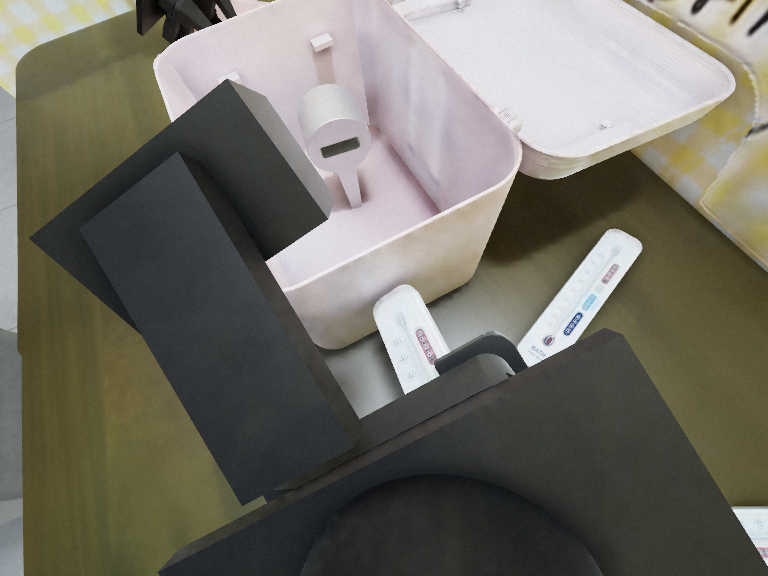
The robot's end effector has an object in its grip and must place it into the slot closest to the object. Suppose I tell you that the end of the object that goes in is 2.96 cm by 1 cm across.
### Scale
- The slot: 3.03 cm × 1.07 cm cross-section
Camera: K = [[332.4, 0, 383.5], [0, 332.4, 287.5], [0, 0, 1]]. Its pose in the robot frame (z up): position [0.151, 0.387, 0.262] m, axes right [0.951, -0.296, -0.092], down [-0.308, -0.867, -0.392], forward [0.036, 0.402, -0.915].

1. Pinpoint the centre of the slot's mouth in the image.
(340, 147)

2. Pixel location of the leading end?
(391, 295)

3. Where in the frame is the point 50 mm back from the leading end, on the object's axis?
(425, 367)

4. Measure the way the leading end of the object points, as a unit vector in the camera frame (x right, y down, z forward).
[-0.33, -0.73, 0.60]

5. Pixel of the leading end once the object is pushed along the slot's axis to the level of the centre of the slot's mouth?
(340, 149)

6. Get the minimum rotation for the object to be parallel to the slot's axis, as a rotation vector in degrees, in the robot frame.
[13, 0, -4]

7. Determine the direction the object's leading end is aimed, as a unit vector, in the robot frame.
[-0.07, 0.97, -0.23]

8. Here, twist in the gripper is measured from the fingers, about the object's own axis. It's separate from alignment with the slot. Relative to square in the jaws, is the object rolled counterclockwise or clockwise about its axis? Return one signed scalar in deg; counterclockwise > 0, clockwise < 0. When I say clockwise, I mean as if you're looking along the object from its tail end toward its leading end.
6

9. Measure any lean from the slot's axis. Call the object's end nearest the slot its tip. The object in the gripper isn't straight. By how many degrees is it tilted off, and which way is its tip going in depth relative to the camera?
13°, tip away from the camera

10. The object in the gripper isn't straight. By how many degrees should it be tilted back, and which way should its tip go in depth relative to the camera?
13°, tip toward the camera

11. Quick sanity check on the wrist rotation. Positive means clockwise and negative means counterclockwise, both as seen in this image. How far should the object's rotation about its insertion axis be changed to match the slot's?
22°

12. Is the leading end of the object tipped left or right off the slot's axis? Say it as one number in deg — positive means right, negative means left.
-5

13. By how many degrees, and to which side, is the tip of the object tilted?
5° to the left
